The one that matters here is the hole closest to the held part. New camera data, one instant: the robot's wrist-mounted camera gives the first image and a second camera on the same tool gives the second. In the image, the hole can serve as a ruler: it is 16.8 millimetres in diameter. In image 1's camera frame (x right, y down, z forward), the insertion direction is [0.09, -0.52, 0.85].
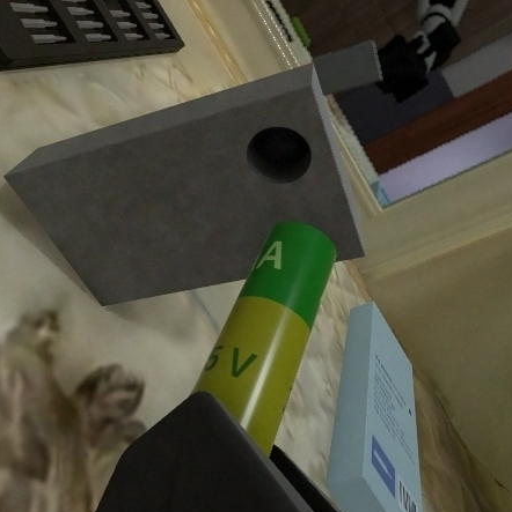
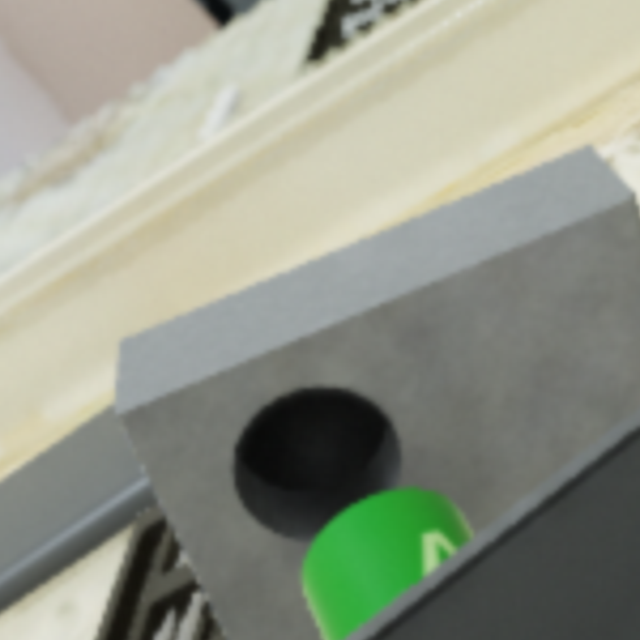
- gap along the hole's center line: 29.8 mm
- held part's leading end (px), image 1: [304, 240]
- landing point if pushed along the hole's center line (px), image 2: [340, 389]
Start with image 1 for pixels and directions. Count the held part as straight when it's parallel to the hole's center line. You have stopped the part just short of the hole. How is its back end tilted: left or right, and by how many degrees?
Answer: Left, 14°
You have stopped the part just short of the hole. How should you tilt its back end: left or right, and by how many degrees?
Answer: Right, 14°
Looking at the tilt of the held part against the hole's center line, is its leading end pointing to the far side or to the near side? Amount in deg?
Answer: 14° to the near side
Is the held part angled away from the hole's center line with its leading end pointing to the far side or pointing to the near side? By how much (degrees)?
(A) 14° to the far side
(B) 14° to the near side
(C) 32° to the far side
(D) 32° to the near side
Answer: B
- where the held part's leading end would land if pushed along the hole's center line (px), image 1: [308, 166]
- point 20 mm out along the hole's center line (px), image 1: [270, 200]
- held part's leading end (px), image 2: [378, 543]
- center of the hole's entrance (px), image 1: [278, 156]
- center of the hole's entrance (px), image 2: [318, 464]
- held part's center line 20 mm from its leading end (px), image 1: [267, 329]
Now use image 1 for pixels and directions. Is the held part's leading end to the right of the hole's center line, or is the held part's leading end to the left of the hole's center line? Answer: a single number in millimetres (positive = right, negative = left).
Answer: 8.0
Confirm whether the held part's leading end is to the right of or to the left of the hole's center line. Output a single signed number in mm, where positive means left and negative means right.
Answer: -8.0
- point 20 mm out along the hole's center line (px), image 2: [338, 569]
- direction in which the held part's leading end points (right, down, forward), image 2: [-0.37, -0.48, 0.79]
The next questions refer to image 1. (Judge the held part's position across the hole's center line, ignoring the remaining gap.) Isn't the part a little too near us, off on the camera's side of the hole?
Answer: No
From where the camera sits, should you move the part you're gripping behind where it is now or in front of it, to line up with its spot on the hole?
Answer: In front
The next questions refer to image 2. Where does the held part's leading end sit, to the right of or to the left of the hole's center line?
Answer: right
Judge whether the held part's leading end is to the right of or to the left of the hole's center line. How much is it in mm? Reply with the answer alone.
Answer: 3.7 mm right
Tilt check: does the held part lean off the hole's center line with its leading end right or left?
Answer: left
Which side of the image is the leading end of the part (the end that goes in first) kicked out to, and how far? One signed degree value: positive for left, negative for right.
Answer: 10°
